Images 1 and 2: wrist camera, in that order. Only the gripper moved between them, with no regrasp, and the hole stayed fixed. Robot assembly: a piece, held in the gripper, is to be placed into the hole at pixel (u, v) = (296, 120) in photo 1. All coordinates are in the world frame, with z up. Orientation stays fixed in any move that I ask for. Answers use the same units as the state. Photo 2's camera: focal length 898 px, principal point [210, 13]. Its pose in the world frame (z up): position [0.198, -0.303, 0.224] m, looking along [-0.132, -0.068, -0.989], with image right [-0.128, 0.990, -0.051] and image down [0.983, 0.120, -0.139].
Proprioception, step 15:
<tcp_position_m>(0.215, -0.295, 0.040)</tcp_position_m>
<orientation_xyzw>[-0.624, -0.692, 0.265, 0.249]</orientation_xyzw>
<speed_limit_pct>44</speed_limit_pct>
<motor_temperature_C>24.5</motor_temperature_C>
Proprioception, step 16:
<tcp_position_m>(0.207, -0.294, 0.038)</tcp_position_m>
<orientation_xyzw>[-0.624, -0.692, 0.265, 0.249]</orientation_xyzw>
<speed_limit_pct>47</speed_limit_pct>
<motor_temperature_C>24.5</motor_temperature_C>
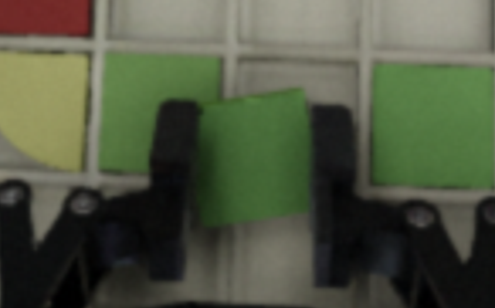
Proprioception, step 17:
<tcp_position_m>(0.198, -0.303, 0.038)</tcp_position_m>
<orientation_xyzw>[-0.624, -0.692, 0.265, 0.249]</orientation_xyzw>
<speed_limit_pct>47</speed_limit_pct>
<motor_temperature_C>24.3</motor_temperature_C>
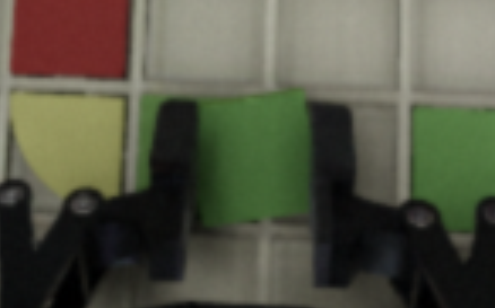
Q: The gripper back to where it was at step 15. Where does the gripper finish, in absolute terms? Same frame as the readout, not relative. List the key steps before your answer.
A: Now at (0.198, -0.303, 0.038)
Move by (0.017, 0.008, 0.002)
x: 0.198 + 0.017 = 0.215
y: -0.303 + 0.008 = -0.295
z: 0.038 + 0.002 = 0.040
So: (0.215, -0.295, 0.040)
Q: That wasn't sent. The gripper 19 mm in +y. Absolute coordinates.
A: (0.198, -0.284, 0.038)
